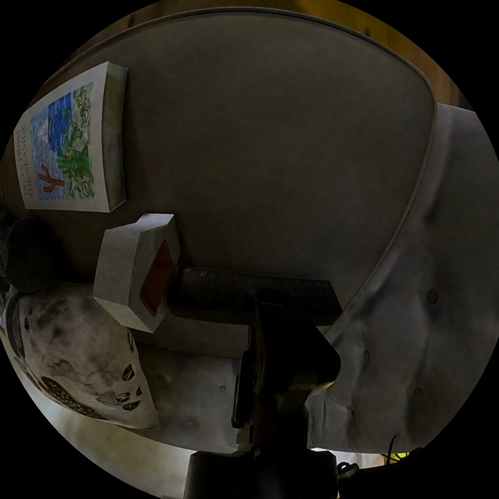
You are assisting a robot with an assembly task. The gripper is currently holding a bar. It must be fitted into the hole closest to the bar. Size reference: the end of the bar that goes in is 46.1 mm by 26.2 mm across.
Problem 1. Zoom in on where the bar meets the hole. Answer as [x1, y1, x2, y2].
[90, 180, 330, 420]
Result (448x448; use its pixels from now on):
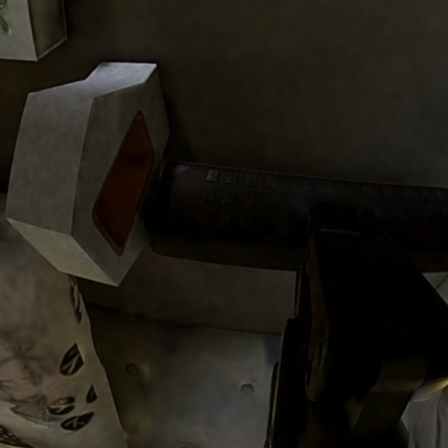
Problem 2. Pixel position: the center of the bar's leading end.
(157, 205)
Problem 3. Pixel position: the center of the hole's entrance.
(128, 181)
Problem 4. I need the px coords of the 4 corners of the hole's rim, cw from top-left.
(139, 112), (153, 159), (121, 252), (93, 212)
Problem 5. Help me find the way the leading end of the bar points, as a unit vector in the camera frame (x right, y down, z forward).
[-0.99, -0.12, -0.11]
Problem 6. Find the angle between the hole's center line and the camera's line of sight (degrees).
65 deg
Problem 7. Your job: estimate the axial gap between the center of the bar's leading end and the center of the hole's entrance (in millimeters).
2.1 mm
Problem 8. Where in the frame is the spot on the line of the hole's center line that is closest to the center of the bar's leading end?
(132, 182)
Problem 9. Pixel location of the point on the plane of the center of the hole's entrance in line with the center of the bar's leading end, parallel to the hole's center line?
(153, 204)
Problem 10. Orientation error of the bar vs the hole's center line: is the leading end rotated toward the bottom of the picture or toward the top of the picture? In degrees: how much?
up, 1 deg
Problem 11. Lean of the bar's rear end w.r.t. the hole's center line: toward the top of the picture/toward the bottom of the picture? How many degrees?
down, 1 deg
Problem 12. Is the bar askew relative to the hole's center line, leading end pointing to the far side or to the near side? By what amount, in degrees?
near side, 4 deg
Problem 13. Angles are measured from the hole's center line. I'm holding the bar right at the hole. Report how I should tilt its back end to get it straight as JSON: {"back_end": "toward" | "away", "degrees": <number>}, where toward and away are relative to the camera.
{"back_end": "toward", "degrees": 4}
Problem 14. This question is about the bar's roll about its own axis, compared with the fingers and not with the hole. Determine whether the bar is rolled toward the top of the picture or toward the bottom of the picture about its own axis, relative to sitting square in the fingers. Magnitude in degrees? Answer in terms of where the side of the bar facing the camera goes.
down, 8 deg
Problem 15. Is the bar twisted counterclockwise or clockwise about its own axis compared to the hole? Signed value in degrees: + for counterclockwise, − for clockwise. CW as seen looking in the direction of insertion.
-8
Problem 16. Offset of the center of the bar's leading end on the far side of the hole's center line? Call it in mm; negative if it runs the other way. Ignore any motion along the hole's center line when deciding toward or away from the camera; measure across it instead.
33.5
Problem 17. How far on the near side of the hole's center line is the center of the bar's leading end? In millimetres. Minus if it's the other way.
-33.5
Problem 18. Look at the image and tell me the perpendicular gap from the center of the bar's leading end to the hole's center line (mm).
34.7 mm
